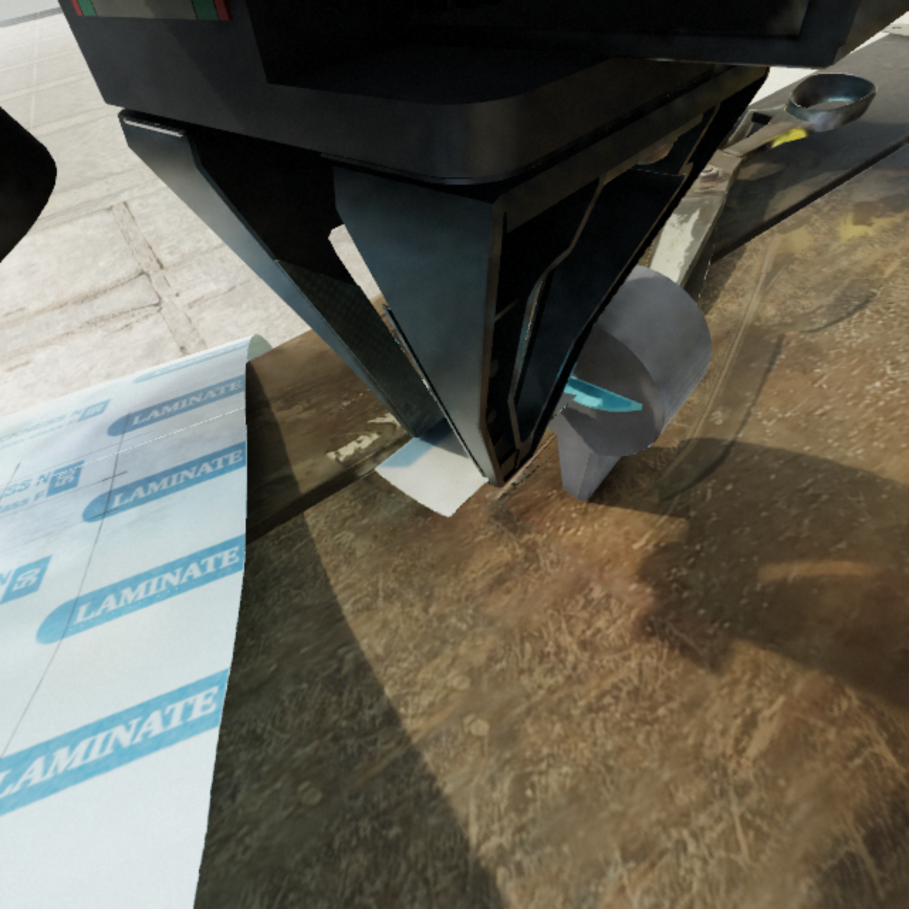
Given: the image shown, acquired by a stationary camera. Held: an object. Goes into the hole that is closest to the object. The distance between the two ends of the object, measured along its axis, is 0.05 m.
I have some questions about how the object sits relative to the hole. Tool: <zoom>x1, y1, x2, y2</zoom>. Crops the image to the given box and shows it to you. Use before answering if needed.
<zoom>360, 270, 700, 610</zoom>
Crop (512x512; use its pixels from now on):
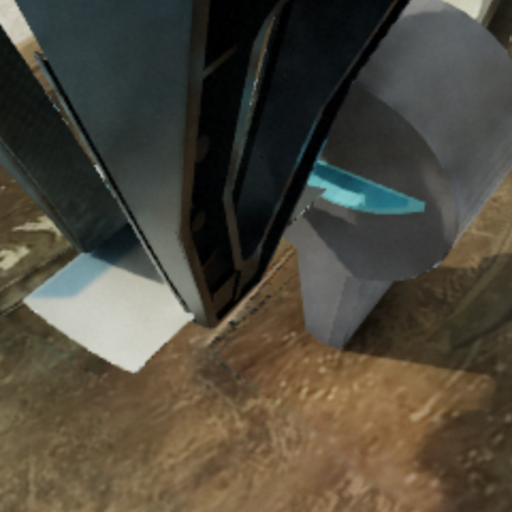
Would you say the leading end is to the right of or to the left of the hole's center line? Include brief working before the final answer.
Leading end at [270, 169], hole at [333, 184]
Gap along the axis ≈ 4.6 mm
Pushed straight in, it lands at [285, 154]
Its miss has a component of 55.9 px to the left
Scale that way ≈ 5.62 px/mm
Offset = 55.9 / 5.62 = 9.9 mm
=> left
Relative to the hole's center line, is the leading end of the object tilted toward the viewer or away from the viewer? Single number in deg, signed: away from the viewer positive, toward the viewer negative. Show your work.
If it were straight, the object would be seen about 52° from end-on
It's seen about 47° from end-on
Its tail end leans 52 - 47 = 5° toward the viewer, so its leading end points away from the viewer
=> 5
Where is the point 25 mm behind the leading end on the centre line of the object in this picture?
[183, 245]
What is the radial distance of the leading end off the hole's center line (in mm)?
10.3
